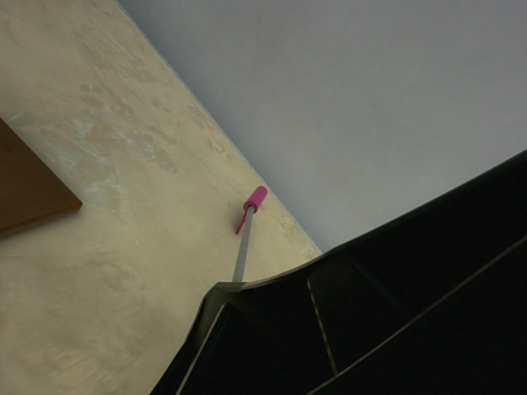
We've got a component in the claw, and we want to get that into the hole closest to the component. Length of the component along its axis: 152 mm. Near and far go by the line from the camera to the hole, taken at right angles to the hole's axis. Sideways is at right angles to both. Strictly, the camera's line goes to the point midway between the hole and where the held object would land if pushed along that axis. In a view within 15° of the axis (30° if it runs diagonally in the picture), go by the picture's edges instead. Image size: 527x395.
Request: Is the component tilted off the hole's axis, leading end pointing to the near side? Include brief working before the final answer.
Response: Leading end at [251, 206]
50 mm back along its center line: [246, 230]
If it were straight, that would be at [234, 230]
The difference has a component of 6.2 px to the near side
At about 0.89 px/mm, that's 6.2 / 0.89 = 7.0 mm
Its back end leans asin(7.0 / 50) = 8° that way, so its leading end points to the far side
=> no
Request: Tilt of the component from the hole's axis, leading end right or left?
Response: left
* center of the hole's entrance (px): [250, 207]
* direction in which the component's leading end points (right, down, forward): [0.02, -0.38, 0.93]
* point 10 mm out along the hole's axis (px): [247, 211]
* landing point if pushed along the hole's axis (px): [252, 205]
